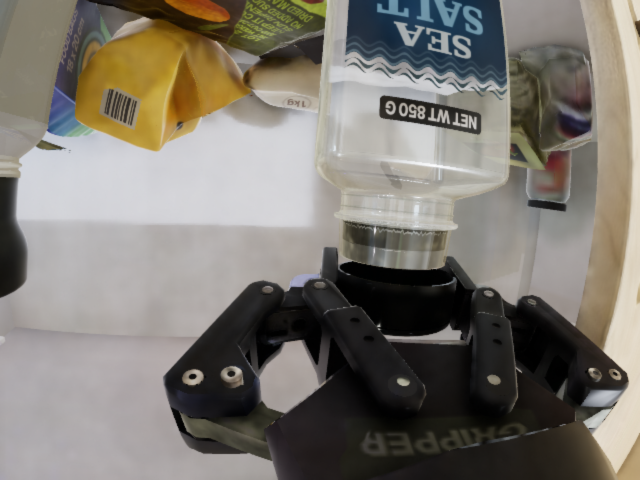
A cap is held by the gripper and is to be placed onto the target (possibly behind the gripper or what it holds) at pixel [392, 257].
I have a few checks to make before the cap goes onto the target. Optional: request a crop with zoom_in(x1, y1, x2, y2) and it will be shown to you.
zoom_in(310, 180, 530, 400)
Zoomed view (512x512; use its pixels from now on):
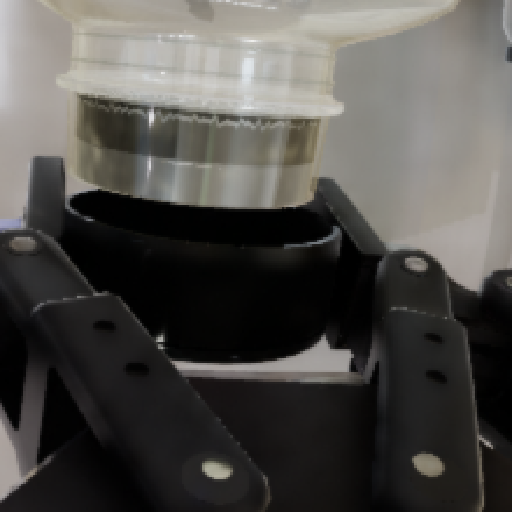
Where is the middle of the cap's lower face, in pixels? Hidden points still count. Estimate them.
(201, 212)
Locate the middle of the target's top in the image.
(190, 181)
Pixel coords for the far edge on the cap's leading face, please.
(203, 189)
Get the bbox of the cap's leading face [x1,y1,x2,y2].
[61, 185, 341, 248]
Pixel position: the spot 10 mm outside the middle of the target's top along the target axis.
(185, 230)
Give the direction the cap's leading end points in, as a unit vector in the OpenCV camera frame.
[0.07, -0.99, -0.12]
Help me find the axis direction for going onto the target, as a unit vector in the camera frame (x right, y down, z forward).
[0.07, -0.99, -0.13]
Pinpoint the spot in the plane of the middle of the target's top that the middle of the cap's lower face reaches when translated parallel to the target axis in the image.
(204, 185)
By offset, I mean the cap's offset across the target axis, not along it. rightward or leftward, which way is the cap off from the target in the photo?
rightward
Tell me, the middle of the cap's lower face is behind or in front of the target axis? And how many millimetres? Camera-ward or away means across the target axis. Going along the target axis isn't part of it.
Can't tell exactly from this view: probably between 7.0 mm in front and 5.0 mm behind. A closer look or another angle would help.
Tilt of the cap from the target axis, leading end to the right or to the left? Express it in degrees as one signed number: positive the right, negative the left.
0
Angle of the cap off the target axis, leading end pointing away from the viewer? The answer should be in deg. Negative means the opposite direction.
1
